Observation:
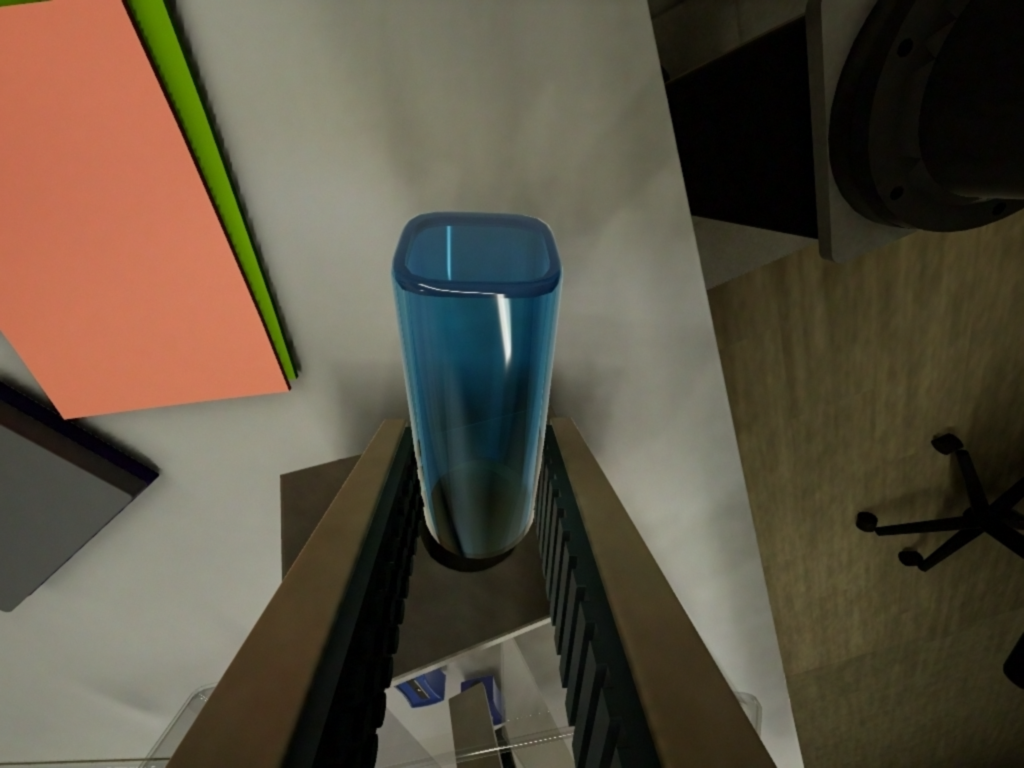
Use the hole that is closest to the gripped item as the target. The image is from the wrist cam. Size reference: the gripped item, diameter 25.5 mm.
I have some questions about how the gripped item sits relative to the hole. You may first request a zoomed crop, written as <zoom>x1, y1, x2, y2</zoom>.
<zoom>160, 80, 760, 680</zoom>
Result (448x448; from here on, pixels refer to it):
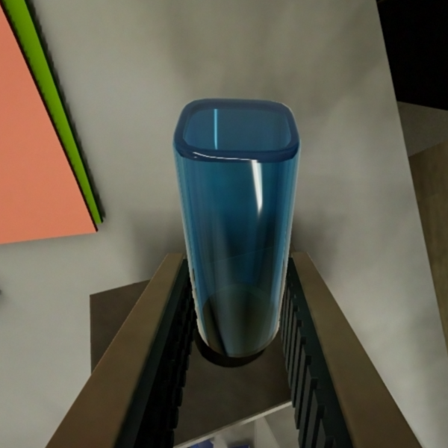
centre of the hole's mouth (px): [232, 325]
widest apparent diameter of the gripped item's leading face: 83 px
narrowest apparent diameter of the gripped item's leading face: 76 px
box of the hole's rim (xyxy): [193, 289, 271, 367]
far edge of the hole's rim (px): [232, 288]
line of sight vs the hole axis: 17 deg
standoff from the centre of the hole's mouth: 19 mm
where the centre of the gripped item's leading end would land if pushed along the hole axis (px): [238, 332]
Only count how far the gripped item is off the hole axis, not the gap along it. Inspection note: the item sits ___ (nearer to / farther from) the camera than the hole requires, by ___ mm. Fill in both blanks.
Nearer to, 3 mm
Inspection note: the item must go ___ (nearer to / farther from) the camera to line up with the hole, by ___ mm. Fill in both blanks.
Farther from, 3 mm
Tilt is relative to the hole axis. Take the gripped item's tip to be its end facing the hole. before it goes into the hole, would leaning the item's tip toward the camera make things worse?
yes
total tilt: 9 deg
